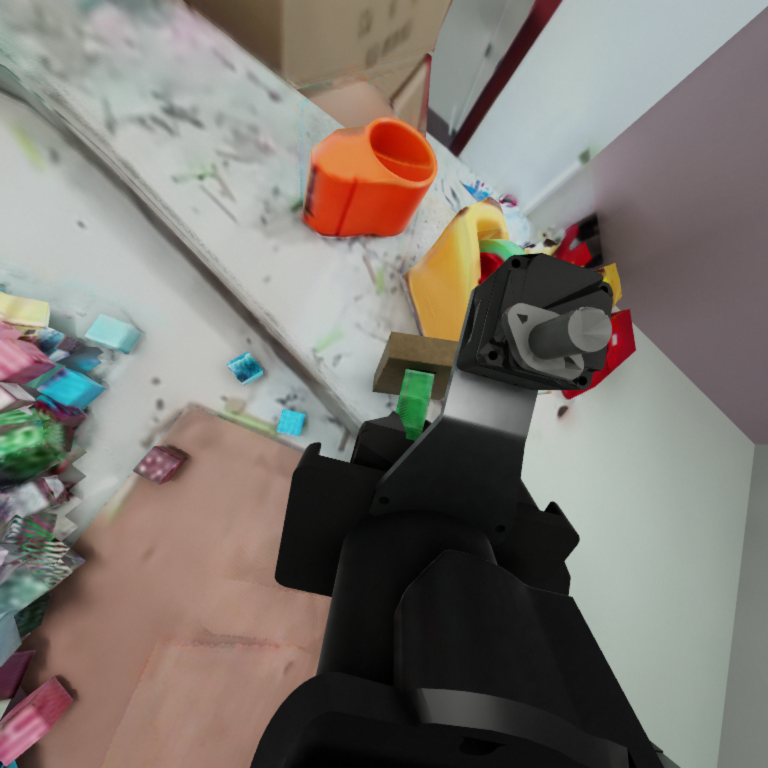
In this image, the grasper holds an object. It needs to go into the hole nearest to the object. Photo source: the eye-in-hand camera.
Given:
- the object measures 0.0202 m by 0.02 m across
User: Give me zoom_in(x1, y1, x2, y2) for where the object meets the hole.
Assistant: zoom_in(370, 340, 490, 460)
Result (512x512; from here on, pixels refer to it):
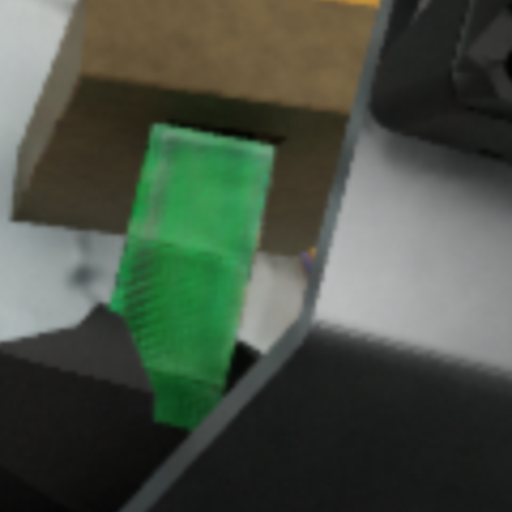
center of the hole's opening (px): x=212, y=144
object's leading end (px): x=214, y=151
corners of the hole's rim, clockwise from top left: x=167, y=120, x=288, y=137, x=252, y=166, x=142, y=151
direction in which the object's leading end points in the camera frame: [0.24, -0.94, 0.23]
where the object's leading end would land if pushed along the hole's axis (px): x=216, y=130
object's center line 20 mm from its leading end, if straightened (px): x=206, y=266
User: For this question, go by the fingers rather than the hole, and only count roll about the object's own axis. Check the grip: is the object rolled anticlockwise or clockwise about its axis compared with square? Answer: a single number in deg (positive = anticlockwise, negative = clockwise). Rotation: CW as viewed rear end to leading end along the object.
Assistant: 16
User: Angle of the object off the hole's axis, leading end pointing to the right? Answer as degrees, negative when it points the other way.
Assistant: 8
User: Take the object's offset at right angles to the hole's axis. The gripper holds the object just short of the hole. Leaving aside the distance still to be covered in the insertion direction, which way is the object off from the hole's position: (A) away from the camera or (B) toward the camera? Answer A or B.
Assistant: B
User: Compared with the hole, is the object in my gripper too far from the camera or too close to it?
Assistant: It's too close to the camera.
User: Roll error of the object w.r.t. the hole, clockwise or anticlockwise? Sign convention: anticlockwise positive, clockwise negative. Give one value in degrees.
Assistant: 16
